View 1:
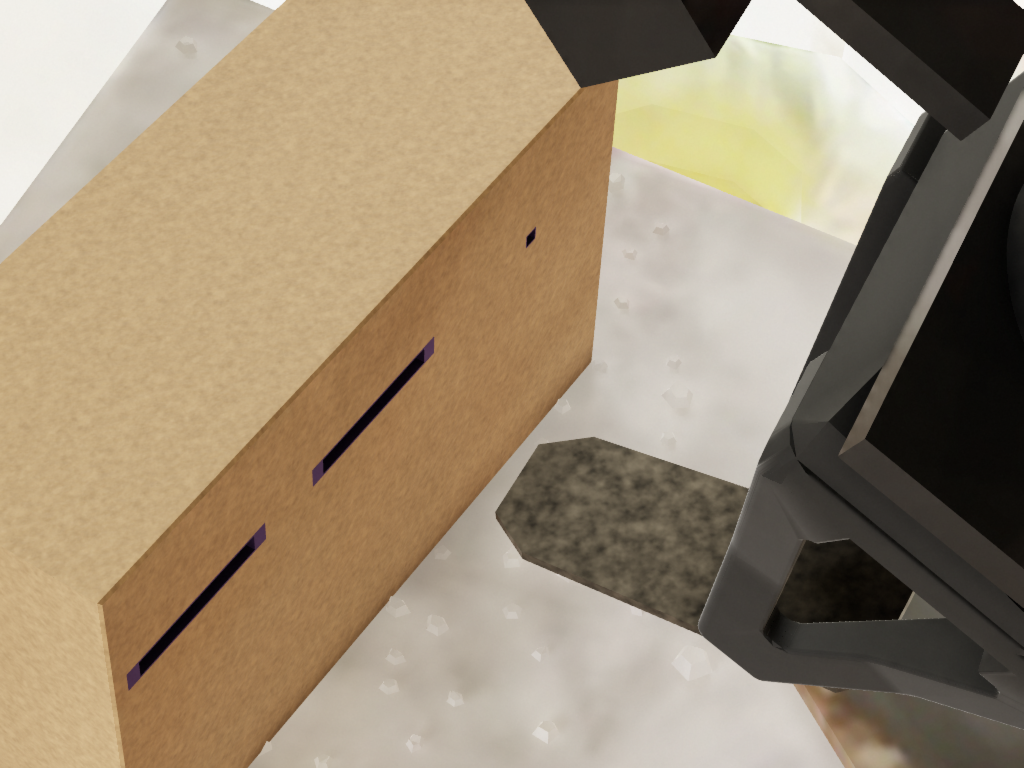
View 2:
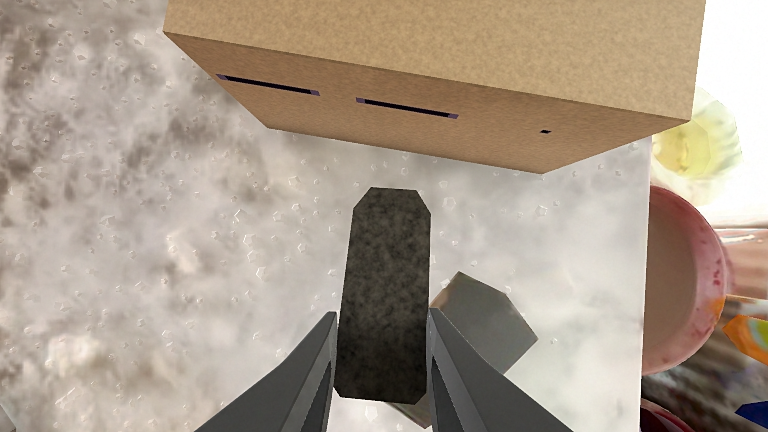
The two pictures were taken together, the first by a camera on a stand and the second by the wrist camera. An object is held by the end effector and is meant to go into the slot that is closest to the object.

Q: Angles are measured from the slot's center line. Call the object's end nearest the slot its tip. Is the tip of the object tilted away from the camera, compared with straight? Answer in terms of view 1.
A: Yes
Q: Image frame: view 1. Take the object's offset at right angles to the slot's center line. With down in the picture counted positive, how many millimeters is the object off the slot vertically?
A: -0.9 mm
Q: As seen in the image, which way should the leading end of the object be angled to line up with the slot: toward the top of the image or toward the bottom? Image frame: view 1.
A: top
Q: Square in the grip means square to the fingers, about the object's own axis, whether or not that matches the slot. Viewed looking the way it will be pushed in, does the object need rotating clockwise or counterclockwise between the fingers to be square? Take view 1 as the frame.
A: clockwise
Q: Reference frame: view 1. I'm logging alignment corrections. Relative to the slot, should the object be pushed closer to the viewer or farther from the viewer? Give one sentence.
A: It should be pushed farther from the viewer.
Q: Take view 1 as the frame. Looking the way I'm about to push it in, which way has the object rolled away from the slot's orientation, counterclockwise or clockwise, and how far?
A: Counterclockwise, 4°.
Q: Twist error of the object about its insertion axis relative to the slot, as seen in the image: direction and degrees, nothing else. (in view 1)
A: counterclockwise 4°
